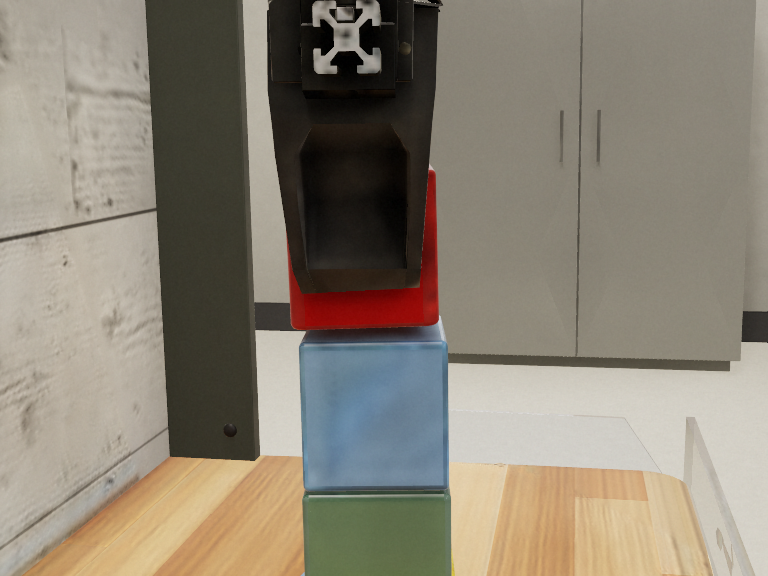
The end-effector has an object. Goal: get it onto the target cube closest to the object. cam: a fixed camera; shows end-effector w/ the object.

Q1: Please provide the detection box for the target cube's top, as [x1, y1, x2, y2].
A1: [297, 313, 448, 343]
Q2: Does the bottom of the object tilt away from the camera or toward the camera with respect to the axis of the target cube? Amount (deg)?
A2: 1° away
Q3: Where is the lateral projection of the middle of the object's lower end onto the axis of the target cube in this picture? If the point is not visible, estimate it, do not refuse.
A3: (374, 314)
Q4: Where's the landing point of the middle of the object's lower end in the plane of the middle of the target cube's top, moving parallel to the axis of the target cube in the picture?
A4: (366, 325)
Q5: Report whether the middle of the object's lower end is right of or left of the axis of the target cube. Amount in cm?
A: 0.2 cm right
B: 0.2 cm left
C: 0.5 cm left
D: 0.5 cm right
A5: B
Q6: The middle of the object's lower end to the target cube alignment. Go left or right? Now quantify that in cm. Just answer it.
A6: 0.2 cm right
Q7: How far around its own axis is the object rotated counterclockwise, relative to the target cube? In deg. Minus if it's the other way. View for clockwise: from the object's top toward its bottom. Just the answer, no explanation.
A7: 1
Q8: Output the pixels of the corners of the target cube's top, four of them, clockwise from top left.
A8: (311, 314), (442, 313), (448, 341), (297, 343)
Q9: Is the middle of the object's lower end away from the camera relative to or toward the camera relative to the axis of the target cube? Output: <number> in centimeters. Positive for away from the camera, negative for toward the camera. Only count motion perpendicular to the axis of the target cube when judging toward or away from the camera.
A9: 0.2
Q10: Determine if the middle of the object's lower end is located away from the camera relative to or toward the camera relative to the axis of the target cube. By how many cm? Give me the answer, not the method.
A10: 0.2 cm away
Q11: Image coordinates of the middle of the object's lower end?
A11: (366, 313)
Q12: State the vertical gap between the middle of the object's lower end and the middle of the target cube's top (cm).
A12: 0.3
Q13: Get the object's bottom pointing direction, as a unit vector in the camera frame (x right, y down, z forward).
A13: [0.03, 0.98, 0.19]
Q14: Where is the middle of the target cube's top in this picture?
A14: (374, 327)
